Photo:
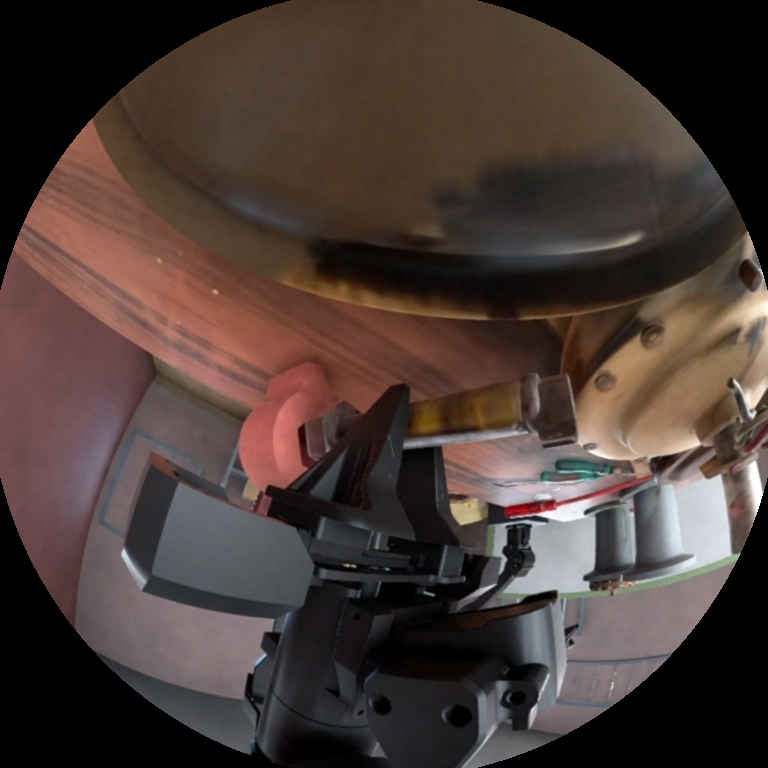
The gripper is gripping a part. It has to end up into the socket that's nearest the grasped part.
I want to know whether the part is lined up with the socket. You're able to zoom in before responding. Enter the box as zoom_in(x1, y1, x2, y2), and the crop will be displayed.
zoom_in(280, 170, 670, 560)
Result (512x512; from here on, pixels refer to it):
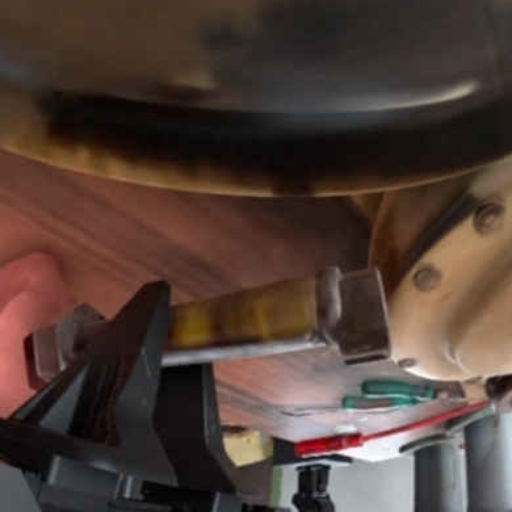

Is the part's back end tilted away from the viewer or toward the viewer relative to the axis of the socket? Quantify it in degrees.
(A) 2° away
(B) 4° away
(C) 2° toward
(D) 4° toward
D

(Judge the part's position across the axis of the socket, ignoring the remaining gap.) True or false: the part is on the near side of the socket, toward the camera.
False

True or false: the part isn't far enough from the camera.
False
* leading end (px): (64, 351)
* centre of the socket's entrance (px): (56, 360)
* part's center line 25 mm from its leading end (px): (99, 346)
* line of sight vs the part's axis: 39°
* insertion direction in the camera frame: [-0.81, 0.23, 0.55]
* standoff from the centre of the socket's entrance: 4.0 mm
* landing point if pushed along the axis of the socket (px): (59, 351)
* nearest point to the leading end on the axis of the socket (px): (61, 359)
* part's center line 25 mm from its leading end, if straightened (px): (102, 345)
